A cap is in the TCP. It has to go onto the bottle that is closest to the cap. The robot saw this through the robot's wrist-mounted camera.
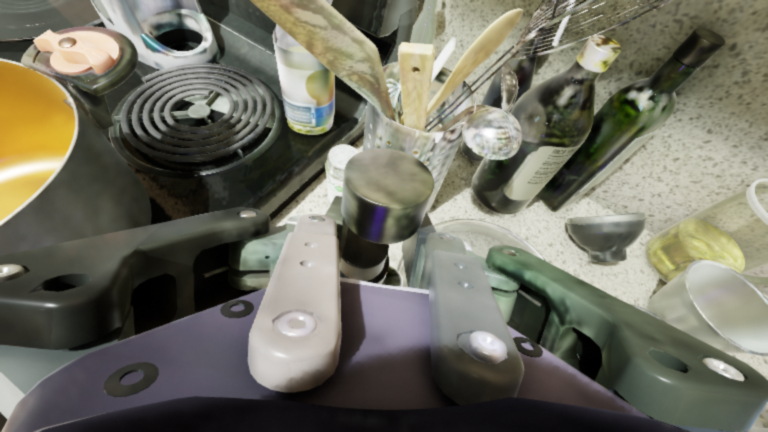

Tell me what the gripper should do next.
Swing the cap's rear end 12° nearer to the camera, pivoting on its lower end. Shift the cap 5 mm to the left and 5 mm further from the camera. Then push it straight on.
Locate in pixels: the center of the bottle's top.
(363, 244)
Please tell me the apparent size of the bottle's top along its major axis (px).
52 px
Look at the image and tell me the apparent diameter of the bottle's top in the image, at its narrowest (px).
46 px
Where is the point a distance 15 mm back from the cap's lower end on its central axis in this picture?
(388, 183)
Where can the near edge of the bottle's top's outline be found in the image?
(358, 268)
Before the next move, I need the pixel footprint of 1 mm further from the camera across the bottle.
1.9
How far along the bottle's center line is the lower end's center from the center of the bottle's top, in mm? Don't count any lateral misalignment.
37 mm
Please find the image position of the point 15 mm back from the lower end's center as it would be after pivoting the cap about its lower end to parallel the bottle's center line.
(387, 190)
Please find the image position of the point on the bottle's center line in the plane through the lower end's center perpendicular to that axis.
(370, 200)
